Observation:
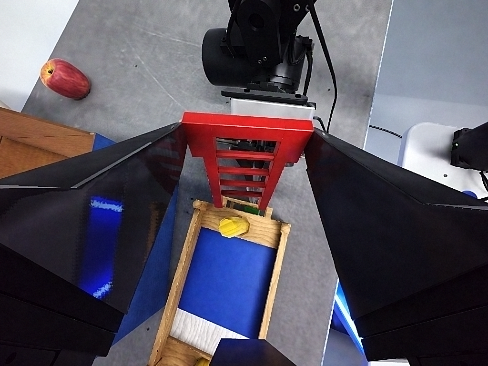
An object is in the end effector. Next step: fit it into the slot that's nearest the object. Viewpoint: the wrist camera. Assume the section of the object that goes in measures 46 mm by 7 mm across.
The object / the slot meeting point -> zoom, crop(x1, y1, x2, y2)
crop(80, 50, 310, 280)
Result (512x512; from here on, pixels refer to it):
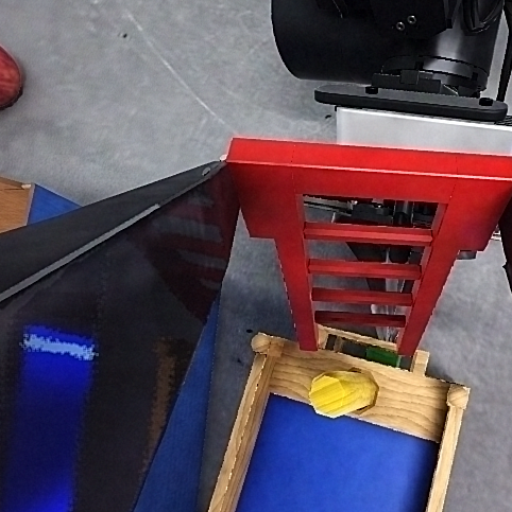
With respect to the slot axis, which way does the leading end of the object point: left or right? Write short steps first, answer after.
Leading end at (357, 349)
50 mm back along its center line: (362, 288)
If it were straight, that would be at (323, 337)
The difference has a component of 35.7 px right
At about 3.21 px/mm, that's 35.7 / 3.21 = 11.1 mm
Its rear end leans asin(11.1 / 50) = 13° that way, so its leading end points left
Answer: left
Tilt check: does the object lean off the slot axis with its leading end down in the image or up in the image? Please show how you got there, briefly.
Leading end at (357, 349)
50 mm back along its center line: (362, 288)
If it were straight, that would be at (323, 337)
The difference has a component of 49.8 px up in the image
At about 3.25 px/mm, that's 49.8 / 3.25 = 15.3 mm
Its rear end leans asin(15.3 / 50) = 18° that way, so its leading end points down in the image
Answer: down
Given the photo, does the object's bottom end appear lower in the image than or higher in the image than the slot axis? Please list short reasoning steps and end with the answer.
Leading end at (357, 349), slot at (366, 350)
Gap along the axis ≈ 38.5 mm
Pushed straight in, it lands at (372, 355)
Its miss has a component of 4.8 px down in the image
Scale that way ≈ 1.96 px/mm
Offset = 4.8 / 1.96 = 2.4 mm
Answer: lower
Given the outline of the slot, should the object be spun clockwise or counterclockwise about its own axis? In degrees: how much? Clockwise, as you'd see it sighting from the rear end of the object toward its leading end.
clockwise, 14°
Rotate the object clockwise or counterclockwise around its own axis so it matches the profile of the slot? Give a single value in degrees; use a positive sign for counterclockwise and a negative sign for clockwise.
-14
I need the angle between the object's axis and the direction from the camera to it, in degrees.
22°
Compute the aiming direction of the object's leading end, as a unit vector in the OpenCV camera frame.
[-0.05, 0.50, 0.87]
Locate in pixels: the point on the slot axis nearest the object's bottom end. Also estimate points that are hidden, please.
(350, 344)
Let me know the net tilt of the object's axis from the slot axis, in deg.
22°
